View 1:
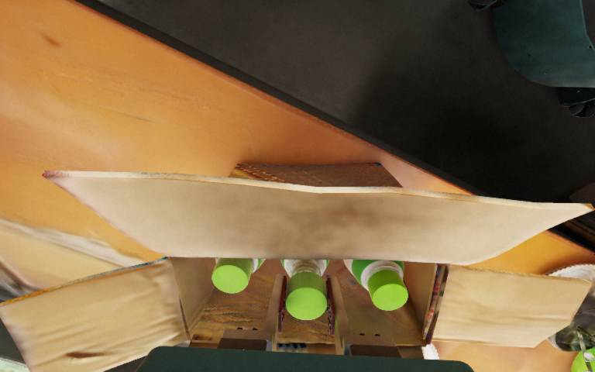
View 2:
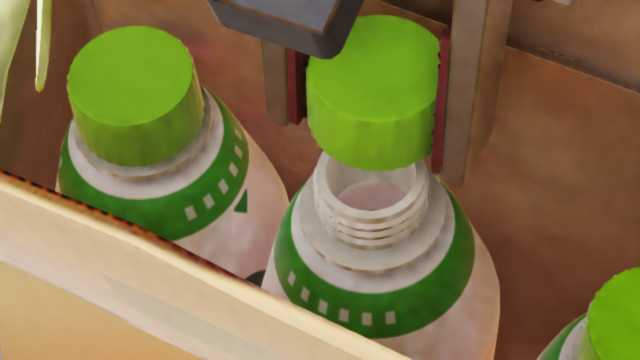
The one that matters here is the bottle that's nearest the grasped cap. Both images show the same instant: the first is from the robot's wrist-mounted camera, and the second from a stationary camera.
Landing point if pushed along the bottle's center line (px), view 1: (305, 274)
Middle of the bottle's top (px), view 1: (305, 280)
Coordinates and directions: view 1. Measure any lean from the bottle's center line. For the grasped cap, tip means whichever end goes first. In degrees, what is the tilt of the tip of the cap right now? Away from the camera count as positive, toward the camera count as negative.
+3°
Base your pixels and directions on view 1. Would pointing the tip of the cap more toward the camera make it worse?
No
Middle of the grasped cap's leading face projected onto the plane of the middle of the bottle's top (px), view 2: (380, 152)
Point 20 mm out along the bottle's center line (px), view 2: (367, 121)
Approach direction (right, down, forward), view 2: [0.05, 0.55, 0.84]
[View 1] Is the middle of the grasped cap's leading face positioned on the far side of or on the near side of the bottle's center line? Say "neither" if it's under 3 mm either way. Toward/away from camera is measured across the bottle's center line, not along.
Near side
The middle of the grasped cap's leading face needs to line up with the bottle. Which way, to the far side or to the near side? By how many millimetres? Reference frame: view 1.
5.7 mm to the far side
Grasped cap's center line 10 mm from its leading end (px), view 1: (306, 297)
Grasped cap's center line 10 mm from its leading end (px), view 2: (378, 85)
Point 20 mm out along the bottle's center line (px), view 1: (306, 298)
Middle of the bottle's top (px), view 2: (370, 172)
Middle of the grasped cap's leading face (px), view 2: (378, 114)
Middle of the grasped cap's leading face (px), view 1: (306, 288)
